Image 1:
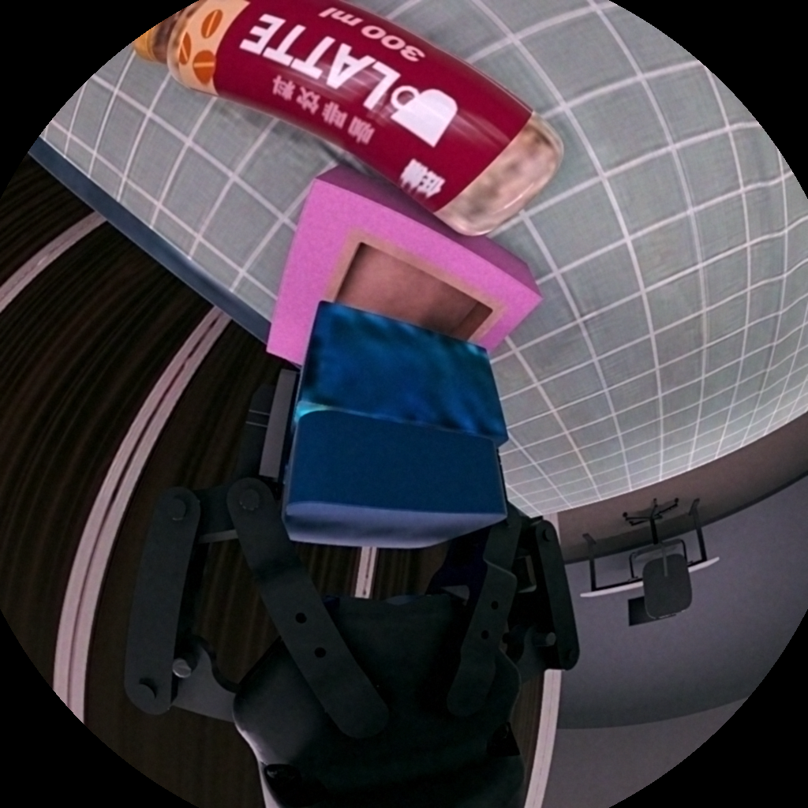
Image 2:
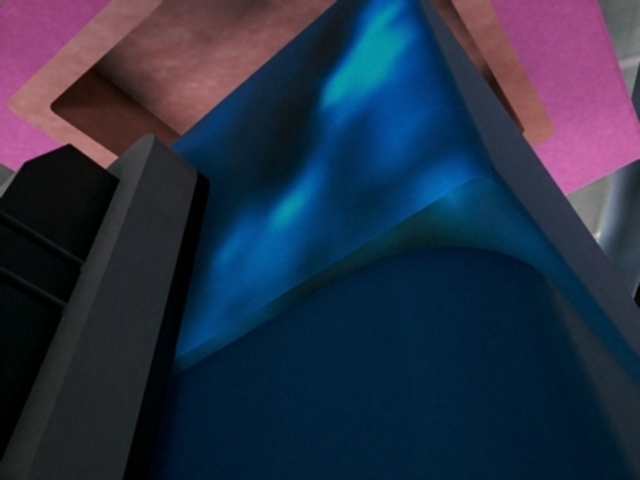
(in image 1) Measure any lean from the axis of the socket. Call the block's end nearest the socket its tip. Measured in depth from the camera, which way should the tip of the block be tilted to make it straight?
Away from the camera
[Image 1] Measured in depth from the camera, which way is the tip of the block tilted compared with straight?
Toward the camera
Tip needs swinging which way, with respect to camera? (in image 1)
Away from the camera.
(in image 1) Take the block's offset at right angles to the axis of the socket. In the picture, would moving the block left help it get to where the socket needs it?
No
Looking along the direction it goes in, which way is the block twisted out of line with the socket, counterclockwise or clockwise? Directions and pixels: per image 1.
It's twisted 3° counterclockwise out of line.
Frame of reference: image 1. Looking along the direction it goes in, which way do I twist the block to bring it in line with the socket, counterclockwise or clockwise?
Twist it 3° clockwise.
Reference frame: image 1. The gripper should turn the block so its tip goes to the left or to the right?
So the tip goes to the right.
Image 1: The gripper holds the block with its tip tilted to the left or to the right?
The tip is tilted to the left.
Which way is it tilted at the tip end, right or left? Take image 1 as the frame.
left
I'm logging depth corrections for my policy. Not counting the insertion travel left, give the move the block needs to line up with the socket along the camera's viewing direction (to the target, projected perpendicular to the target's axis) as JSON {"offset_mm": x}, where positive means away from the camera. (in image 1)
{"offset_mm": -0.7}
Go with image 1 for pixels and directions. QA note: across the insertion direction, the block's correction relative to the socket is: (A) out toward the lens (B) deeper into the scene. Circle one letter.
A
